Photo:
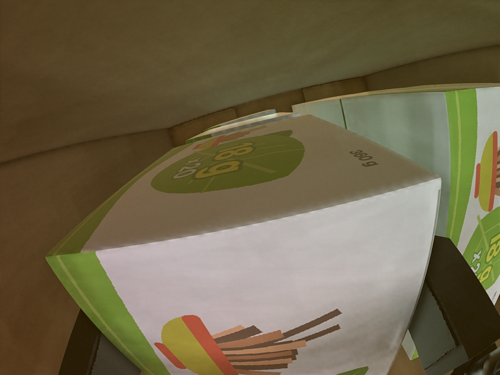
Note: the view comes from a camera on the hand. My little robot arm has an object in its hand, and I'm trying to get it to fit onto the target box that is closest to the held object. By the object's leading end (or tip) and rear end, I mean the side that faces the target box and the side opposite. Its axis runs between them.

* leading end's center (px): (269, 245)
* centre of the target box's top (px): (266, 229)
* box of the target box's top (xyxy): [184, 112, 326, 308]
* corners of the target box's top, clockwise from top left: (184, 140), (300, 112), (326, 290), (241, 308)
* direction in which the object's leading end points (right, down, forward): [0.02, -0.38, 0.93]
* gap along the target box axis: 19.5 mm
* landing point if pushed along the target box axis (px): (267, 229)
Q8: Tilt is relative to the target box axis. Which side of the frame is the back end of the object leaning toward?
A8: Left
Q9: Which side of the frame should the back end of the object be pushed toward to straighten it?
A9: Right
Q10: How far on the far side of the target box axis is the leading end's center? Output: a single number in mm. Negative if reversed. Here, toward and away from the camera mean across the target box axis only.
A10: 0.6
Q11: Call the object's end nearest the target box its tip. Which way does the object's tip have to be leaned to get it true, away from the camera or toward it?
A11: Away
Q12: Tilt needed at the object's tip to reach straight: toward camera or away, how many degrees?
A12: Away, 4°
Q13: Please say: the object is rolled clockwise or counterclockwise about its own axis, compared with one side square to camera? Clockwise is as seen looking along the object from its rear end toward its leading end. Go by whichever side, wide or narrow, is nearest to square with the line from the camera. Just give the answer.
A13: counterclockwise
